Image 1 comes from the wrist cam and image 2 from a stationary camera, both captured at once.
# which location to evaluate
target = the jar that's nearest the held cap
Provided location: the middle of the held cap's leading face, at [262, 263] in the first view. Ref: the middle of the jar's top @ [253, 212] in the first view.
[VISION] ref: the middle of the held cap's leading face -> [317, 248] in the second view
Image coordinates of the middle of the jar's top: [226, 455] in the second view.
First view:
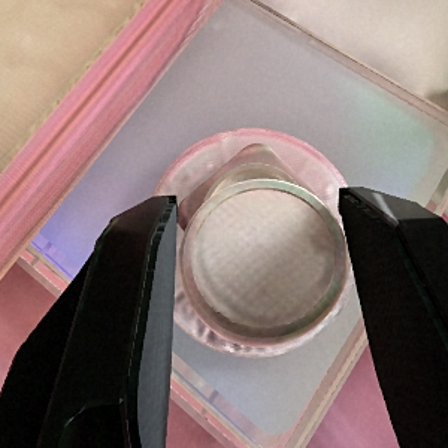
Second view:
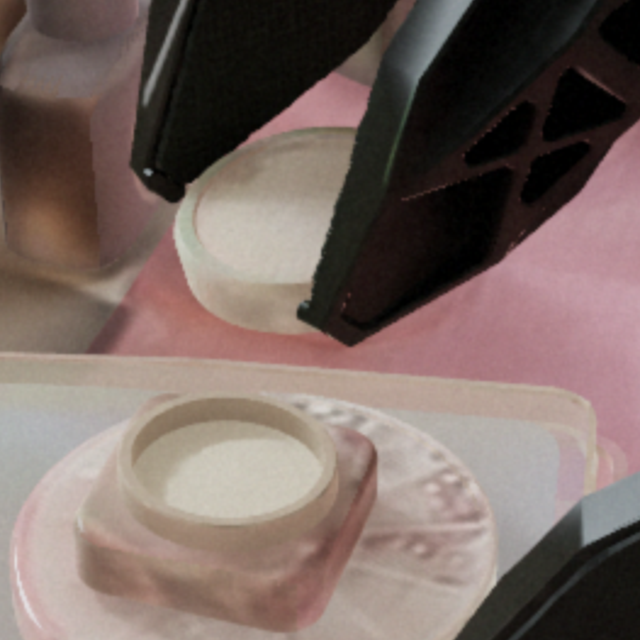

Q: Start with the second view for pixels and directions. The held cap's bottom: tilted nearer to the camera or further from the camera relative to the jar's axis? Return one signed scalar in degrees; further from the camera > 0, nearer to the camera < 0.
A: 3
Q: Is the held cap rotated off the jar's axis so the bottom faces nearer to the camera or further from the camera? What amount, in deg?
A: 3 degrees further
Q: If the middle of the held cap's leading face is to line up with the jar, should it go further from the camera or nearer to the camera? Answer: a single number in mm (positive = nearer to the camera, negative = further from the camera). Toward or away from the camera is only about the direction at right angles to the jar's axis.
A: 7.8
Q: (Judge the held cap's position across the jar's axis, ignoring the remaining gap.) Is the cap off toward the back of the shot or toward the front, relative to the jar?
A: Toward the back
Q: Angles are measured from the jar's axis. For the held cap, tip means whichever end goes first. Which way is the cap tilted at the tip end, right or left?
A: Right
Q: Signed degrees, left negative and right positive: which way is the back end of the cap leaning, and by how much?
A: -11°
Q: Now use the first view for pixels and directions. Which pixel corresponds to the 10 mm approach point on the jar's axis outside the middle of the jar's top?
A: [253, 205]
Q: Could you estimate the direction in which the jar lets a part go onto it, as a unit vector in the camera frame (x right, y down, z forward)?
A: [0.03, 0.38, 0.92]
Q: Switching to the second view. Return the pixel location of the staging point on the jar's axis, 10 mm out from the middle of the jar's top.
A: [223, 386]
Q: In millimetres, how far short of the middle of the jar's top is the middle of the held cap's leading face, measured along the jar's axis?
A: 23.4 mm
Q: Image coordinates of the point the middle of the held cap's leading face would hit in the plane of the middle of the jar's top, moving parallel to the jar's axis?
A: [319, 412]
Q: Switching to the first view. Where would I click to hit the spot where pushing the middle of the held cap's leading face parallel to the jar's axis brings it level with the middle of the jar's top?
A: [261, 271]
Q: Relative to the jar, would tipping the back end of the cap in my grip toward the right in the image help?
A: No
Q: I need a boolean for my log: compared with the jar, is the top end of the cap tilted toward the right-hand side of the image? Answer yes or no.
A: yes
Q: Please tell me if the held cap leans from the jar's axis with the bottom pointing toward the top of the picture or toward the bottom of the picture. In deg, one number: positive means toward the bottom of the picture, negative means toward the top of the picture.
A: 11
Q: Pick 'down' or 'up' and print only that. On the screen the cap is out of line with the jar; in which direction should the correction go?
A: up
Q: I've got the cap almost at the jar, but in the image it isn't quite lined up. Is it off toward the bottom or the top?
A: bottom
